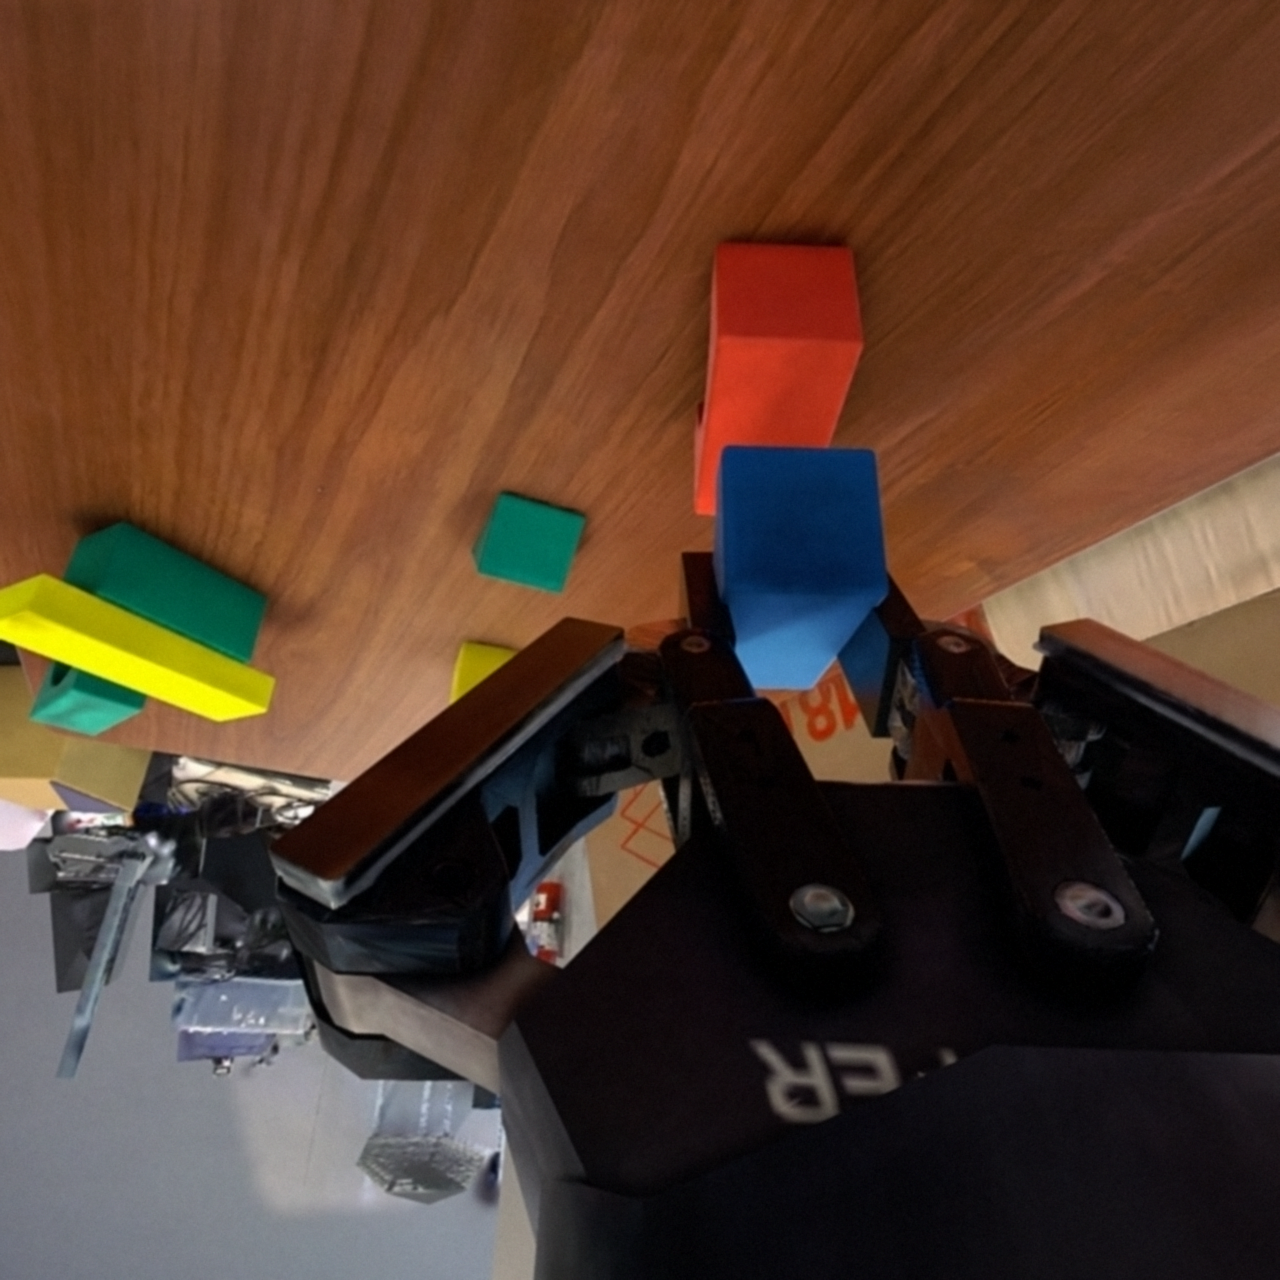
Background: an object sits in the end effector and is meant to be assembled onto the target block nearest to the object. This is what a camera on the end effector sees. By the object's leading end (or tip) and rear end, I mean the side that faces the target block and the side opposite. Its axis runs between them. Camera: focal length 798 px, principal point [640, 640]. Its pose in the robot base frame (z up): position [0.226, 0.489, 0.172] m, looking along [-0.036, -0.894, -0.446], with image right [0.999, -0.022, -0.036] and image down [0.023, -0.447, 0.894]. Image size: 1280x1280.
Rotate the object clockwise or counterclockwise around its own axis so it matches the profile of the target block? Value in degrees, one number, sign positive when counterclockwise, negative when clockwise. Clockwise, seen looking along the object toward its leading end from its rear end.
1
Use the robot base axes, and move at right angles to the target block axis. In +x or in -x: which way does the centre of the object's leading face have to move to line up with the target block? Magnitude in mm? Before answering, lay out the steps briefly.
Move right ≈ 0.1 mm, along [0.99, 0.15, 0.00]
Move away from the camera ≈ 0.3 mm, along [0.15, -0.99, 0.00]
x: 0.1 × 0.99 + 0.3 × 0.15 = 0.1 mm
Answer: +x, 0.1 mm
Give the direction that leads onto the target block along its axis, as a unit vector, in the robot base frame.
[0.00, 0.00, -1.00]
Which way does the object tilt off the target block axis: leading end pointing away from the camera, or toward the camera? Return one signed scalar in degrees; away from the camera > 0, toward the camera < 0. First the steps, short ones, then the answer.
If it were straight, the object would be seen about 55° from end-on
It's seen about 62° from end-on
Its rear end leans 62 - 55 = 7° away from the camera, so its leading end points toward the camera
Answer: -7
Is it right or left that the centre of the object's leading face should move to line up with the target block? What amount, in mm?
Right, 0.1 mm
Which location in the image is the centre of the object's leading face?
[770, 521]
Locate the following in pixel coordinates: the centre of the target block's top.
[767, 442]
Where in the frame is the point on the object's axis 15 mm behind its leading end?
[773, 584]
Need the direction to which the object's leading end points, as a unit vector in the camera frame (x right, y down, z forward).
[0.02, -0.94, 0.34]
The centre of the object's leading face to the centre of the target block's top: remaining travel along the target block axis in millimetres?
22.4 mm
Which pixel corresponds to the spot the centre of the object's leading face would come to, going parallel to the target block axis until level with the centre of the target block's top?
[767, 441]
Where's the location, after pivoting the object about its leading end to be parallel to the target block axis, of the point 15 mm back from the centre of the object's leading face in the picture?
[773, 580]
